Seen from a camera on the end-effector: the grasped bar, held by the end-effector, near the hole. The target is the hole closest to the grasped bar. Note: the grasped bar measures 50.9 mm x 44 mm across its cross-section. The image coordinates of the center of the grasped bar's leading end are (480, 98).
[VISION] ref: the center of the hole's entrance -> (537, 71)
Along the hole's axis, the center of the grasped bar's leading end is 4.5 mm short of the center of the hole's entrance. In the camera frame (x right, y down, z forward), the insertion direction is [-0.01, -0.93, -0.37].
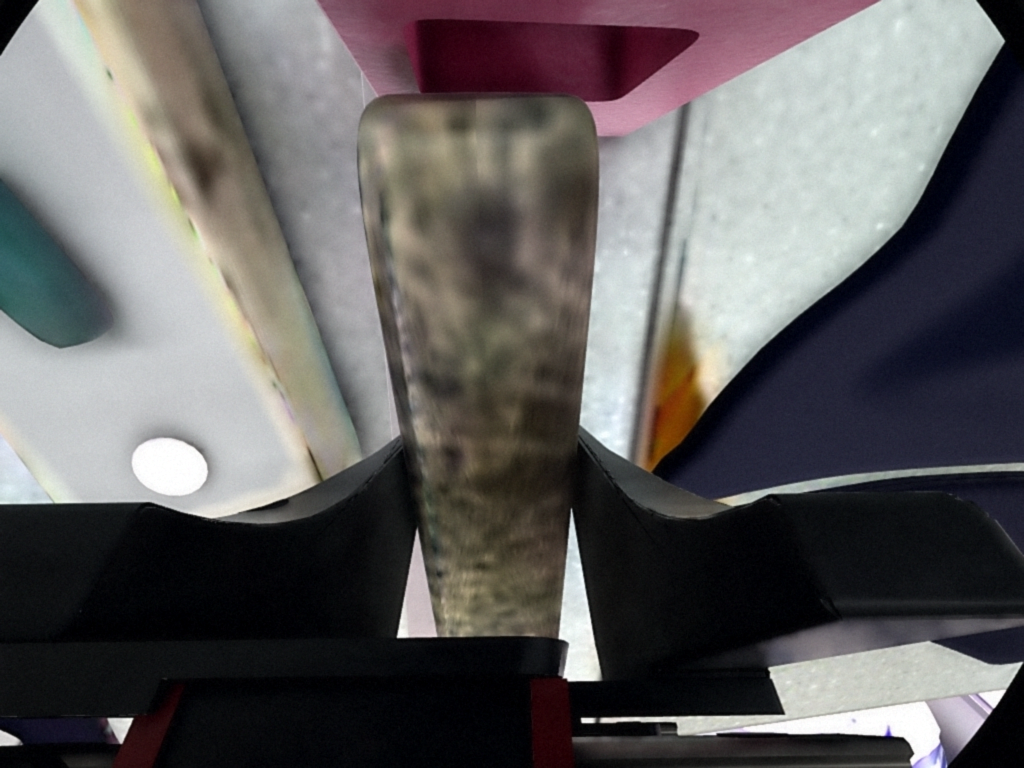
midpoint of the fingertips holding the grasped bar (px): (493, 416)
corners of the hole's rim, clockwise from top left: (397, 17), (712, 29), (616, 102), (421, 99)
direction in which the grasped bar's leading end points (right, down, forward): [-0.01, -0.86, -0.51]
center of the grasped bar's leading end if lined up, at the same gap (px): (536, 96)
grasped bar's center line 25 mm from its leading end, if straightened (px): (485, 220)
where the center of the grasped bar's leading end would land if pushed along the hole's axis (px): (479, 74)

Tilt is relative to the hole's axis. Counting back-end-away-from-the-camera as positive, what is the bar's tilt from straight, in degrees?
9 degrees

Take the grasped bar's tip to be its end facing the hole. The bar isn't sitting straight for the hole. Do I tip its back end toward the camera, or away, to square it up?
Toward

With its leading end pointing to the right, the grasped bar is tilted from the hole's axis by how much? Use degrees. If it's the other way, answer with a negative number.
0

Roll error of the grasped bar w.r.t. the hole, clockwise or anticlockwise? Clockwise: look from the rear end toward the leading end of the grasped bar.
anticlockwise

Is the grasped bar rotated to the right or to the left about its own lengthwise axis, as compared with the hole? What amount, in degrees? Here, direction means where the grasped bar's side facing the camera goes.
left, 7 deg

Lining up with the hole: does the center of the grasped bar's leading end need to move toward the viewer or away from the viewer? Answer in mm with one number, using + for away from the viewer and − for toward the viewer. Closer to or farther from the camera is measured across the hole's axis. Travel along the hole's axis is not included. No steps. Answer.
-1.1

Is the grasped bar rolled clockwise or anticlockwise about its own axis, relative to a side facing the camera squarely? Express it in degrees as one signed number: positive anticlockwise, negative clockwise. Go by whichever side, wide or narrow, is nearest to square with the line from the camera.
3

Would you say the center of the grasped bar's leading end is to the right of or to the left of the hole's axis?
left

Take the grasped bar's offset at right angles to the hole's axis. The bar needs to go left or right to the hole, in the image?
Right
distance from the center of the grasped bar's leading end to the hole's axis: 12.4 mm
